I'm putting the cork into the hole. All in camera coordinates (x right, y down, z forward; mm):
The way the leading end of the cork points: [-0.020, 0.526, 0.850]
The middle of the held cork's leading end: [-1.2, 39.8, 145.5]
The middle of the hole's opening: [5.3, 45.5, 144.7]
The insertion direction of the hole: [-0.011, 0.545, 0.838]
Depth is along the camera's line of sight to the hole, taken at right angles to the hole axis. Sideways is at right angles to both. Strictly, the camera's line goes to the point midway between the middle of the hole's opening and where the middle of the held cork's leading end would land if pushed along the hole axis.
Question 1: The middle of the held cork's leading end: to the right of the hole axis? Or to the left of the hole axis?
Left
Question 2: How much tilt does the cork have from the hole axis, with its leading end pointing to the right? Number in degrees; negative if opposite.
-1
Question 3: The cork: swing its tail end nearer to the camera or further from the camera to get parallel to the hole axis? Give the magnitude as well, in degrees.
Further, 1 degree
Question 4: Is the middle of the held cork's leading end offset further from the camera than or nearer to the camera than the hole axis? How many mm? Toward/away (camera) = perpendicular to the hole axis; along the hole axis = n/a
Further, 4.7 mm
